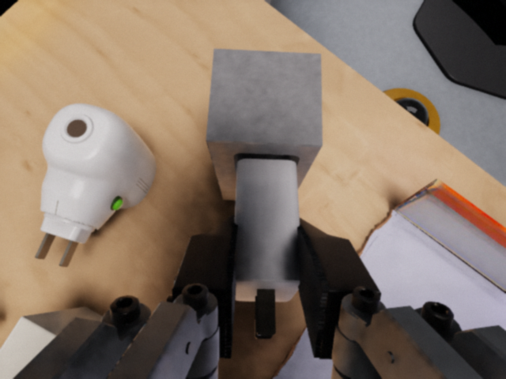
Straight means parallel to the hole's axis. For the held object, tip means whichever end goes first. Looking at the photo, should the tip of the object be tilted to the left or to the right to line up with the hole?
To the right.
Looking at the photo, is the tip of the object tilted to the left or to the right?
To the left.
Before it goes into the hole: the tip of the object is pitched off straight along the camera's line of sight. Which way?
Away from the lens
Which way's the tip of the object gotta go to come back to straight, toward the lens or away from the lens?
Toward
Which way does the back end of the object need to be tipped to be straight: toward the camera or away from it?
The back end needs to be tipped away from the camera.
